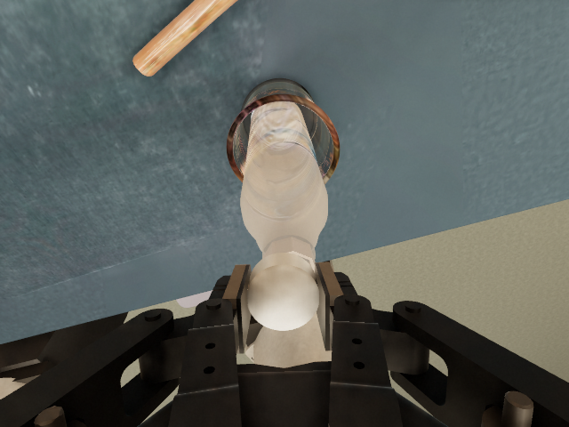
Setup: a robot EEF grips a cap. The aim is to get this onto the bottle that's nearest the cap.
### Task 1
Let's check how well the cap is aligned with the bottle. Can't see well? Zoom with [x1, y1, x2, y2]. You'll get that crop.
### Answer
[210, 220, 340, 350]
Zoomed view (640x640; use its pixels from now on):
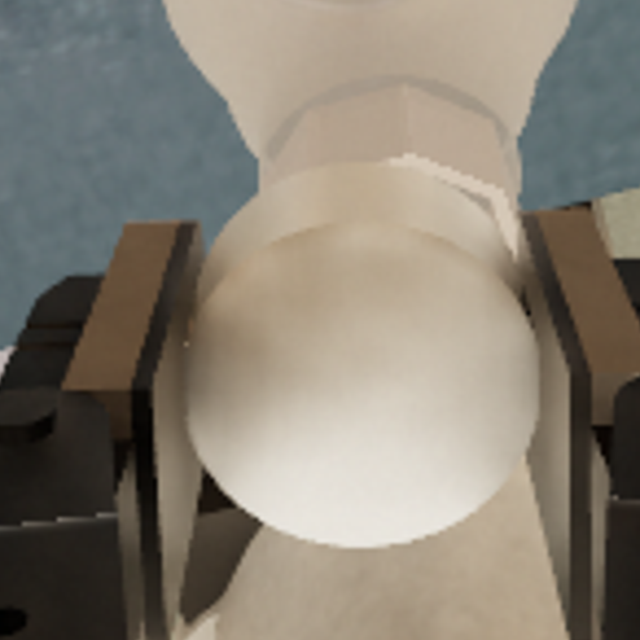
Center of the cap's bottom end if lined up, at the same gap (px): (399, 294)
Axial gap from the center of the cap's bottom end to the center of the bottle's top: 4 mm
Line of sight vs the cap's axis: 27°

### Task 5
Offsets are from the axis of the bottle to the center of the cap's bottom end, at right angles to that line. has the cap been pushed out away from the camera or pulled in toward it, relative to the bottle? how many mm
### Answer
pushed out away from the camera, 2 mm
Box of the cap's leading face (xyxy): [194, 162, 525, 463]

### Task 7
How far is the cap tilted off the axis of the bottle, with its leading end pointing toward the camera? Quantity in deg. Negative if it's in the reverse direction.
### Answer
-17

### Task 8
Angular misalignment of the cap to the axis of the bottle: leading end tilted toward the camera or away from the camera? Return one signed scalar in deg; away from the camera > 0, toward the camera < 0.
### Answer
17
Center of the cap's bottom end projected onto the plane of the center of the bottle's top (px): (358, 283)
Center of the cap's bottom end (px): (360, 317)
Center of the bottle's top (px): (396, 261)
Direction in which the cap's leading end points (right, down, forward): [-0.01, -0.26, 0.97]

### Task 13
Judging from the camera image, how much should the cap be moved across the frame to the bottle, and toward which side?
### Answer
4 mm toward the right
